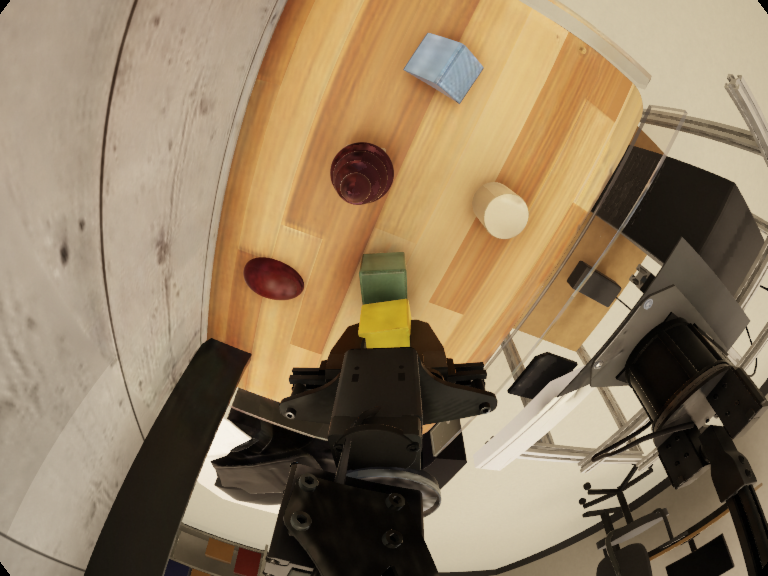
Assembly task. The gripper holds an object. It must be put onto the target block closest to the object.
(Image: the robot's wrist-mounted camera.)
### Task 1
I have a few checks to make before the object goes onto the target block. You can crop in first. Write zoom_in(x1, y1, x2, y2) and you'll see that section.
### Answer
zoom_in(330, 230, 480, 380)
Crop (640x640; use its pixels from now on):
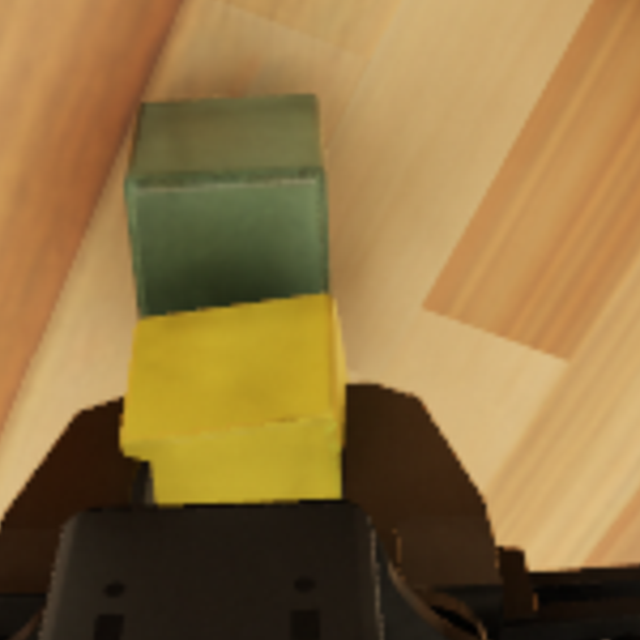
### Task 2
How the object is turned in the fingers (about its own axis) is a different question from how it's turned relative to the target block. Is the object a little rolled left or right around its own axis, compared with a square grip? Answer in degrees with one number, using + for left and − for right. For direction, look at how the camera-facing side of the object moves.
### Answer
+7
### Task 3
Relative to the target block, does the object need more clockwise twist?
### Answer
Yes.
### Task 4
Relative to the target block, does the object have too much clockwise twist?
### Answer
No.
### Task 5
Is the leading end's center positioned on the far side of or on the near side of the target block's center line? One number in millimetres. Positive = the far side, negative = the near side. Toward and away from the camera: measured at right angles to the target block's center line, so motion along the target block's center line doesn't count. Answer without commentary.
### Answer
0
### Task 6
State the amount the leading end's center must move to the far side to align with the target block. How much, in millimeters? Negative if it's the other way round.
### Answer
0
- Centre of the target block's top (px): (236, 351)
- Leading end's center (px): (250, 382)
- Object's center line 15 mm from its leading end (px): (249, 446)
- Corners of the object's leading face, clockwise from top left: (133, 316), (333, 288), (359, 443), (174, 467)
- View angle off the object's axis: 37°
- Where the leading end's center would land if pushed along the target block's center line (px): (250, 350)
